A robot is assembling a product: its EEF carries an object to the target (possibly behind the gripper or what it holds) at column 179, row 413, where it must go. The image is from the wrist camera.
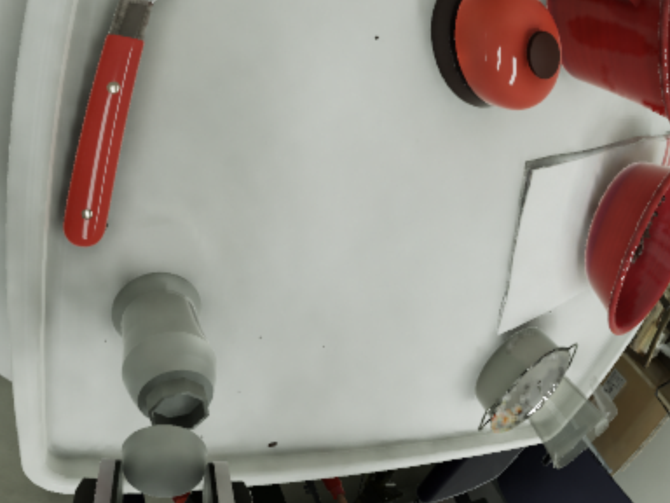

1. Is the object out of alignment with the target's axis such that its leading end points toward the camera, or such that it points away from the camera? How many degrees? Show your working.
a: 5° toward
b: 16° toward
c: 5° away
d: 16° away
If it were straight, the object would be seen about 55° from end-on
It's seen about 50° from end-on
Its tail end leans 55 - 50 = 5° toward the camera, so its leading end points away from the camera
=> c
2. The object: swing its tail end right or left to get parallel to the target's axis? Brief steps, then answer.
Leading end at (164, 454)
10 mm back along its center line: (163, 477)
If it were straight, that would be at (168, 478)
The difference has a component of 4.4 px left
At about 3.01 px/mm, that's 4.4 / 3.01 = 1.5 mm
Its tail end leans asin(1.5 / 10) = 9° that way, so its leading end points right
=> Right
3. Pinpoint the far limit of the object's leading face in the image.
(169, 479)
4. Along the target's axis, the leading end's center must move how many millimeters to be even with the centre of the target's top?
16.3 mm
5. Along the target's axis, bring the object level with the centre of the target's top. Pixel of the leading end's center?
(157, 419)
